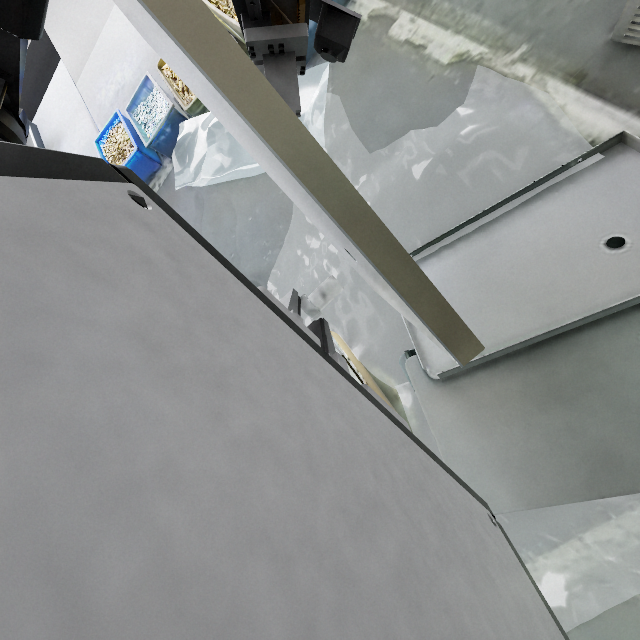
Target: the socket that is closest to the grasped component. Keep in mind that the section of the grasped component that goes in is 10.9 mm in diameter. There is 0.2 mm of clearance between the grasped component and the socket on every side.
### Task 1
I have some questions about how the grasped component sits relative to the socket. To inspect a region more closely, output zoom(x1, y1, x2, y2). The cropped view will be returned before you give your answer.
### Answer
zoom(290, 220, 390, 320)
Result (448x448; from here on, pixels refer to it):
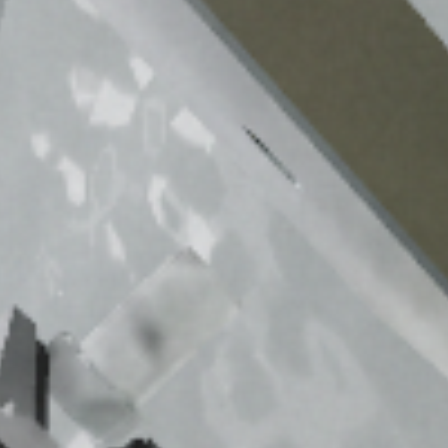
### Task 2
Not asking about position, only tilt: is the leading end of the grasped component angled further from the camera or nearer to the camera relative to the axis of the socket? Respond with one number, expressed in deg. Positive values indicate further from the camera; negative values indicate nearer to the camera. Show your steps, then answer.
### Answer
If it were straight, the grasped component would be seen about 92° from end-on
It's seen about 89° from end-on
Its back end leans 92 - 89 = 3° nearer to the camera, so its leading end points further from the camera
So: 3
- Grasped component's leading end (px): (216, 274)
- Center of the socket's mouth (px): (274, 158)
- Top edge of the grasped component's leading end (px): (186, 241)
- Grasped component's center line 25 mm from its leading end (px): (72, 410)
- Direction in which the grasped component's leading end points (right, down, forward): [0.72, -0.68, -0.12]
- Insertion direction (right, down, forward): [0.72, -0.68, -0.16]
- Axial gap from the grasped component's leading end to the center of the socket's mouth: 15.0 mm
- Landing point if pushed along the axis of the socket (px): (304, 189)
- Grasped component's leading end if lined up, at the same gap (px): (187, 242)
